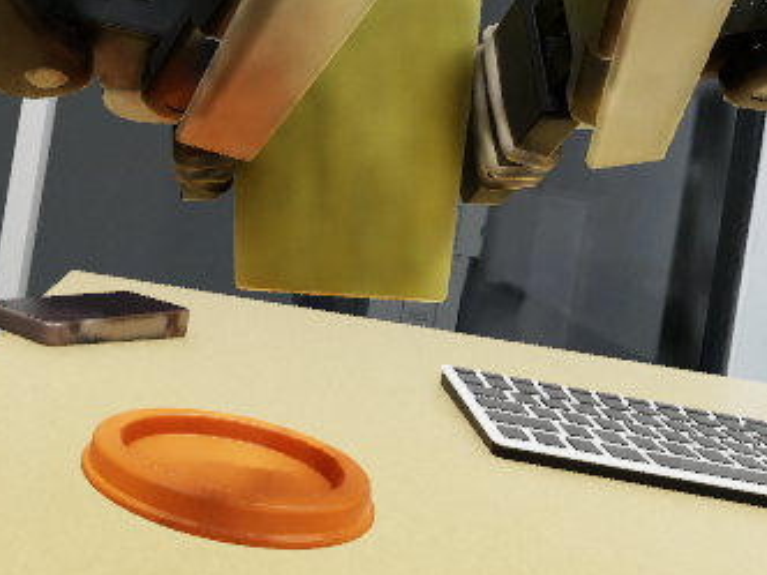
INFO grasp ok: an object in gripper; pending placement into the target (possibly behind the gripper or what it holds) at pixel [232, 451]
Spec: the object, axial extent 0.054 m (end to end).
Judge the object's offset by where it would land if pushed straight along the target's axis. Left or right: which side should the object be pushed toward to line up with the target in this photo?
left
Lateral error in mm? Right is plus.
13.9 mm
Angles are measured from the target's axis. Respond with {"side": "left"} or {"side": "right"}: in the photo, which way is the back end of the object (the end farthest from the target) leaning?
{"side": "left"}
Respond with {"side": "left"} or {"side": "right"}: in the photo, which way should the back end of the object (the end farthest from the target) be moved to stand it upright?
{"side": "right"}
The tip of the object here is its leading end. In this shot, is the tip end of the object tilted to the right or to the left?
It's tilted to the right.
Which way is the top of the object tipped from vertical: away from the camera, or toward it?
away
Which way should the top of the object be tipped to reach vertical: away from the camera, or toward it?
toward
